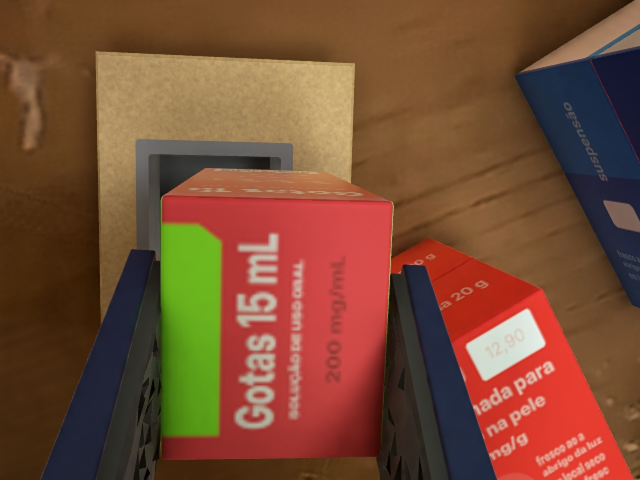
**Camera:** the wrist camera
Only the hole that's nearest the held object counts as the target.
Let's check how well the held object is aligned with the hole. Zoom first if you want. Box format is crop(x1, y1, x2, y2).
crop(70, 70, 410, 410)
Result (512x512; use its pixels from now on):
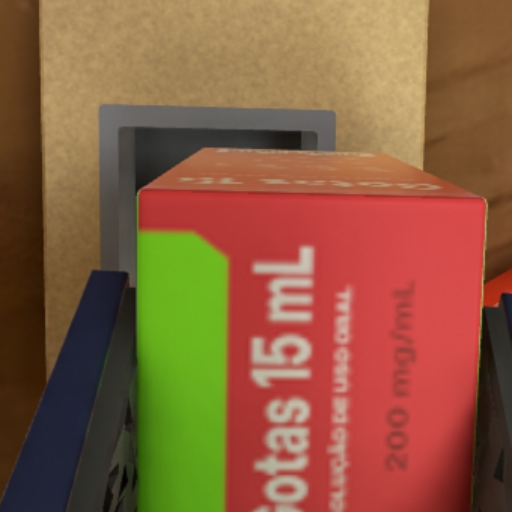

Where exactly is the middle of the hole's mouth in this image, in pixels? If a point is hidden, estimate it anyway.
(218, 242)

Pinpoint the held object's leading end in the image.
(292, 258)

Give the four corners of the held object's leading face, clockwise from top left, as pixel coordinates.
(201, 147), (387, 152), (379, 365), (199, 363)

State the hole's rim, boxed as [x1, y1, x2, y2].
[118, 126, 317, 354]

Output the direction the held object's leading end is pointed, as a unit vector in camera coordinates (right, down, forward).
[-0.10, -0.15, 0.98]

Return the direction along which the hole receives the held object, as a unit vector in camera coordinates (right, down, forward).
[-0.15, -0.14, 0.98]

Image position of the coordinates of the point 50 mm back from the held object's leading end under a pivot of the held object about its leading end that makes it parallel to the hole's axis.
(320, 314)

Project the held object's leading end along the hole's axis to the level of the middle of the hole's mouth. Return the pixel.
(287, 248)

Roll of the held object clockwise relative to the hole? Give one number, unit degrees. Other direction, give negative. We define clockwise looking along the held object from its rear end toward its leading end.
0

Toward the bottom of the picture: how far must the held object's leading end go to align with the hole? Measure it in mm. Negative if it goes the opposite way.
-1.3

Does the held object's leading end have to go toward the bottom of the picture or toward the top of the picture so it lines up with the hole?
Up

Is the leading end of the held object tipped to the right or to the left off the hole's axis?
Right

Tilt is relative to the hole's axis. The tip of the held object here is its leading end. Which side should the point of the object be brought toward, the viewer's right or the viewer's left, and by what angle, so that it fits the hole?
The viewer's left, 3°

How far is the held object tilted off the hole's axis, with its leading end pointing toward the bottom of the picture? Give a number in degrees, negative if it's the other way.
0

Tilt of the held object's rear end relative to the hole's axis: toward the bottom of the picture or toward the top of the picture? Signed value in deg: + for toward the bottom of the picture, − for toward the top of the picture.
0

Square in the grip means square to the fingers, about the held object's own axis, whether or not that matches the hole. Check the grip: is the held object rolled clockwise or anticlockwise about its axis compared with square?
Anticlockwise

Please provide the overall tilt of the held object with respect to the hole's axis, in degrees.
3 degrees
